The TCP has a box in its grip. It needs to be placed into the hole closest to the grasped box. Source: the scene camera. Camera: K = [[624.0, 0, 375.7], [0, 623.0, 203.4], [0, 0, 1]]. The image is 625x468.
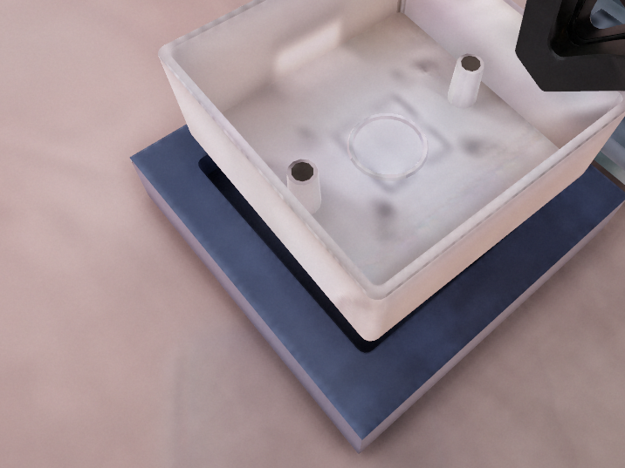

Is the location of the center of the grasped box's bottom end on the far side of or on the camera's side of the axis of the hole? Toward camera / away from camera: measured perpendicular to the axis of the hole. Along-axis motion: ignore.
camera's side
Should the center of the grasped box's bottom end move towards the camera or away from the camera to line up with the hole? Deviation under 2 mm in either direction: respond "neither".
away
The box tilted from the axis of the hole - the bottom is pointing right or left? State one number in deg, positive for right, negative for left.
0.4
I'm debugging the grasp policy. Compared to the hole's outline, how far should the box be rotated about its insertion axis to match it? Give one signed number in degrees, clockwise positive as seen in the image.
-1.5°
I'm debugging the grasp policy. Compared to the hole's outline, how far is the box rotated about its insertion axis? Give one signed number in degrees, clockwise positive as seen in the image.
1.5°
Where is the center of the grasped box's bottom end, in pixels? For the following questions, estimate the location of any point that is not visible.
[387, 150]
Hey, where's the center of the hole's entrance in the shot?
[377, 177]
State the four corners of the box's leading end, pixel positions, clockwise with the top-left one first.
[186, 129], [401, 7], [588, 170], [368, 347]
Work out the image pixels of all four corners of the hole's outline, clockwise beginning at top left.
[194, 162], [386, 44], [557, 192], [364, 357]
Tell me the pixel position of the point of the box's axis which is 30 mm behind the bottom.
[395, 82]
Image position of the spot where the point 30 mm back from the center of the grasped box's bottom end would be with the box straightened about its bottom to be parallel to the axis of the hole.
[396, 81]
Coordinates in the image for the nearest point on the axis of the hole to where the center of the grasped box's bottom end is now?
[383, 127]
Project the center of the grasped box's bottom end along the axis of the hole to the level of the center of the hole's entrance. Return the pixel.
[381, 198]
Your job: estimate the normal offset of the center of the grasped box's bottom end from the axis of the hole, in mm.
8 mm
